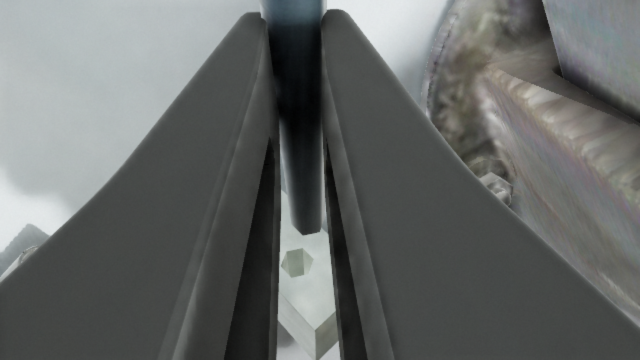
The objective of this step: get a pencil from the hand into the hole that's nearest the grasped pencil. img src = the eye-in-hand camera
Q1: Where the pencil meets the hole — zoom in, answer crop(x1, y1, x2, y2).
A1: crop(230, 120, 420, 310)
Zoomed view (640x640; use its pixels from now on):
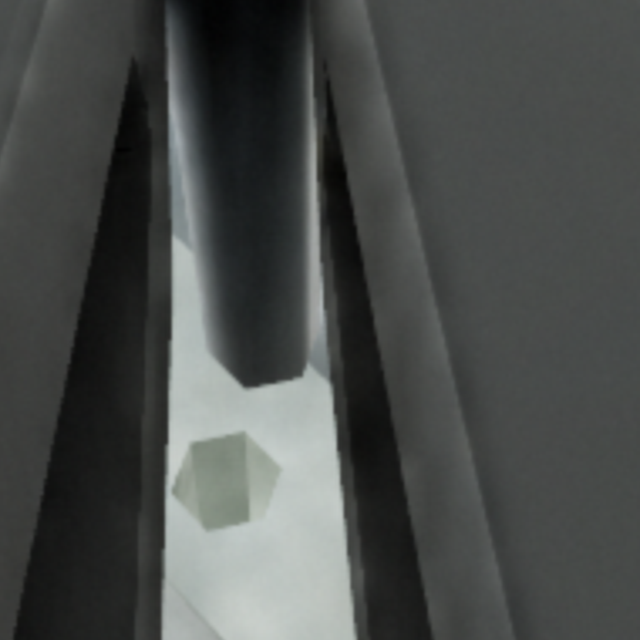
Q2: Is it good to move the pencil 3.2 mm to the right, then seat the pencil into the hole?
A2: No. That move goes the wrong way. Tilt the pencil's back end 4° further from the camera, pivoting on its leading end. Shift the pencil 3.2 mm to the left. Then push it straight in.
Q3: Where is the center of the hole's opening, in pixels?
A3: (226, 480)
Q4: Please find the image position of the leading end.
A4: (263, 340)
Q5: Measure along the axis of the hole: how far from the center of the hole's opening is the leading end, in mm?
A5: 20.9 mm
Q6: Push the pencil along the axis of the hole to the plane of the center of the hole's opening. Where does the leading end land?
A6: (267, 472)
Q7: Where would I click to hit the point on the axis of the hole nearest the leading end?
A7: (214, 349)
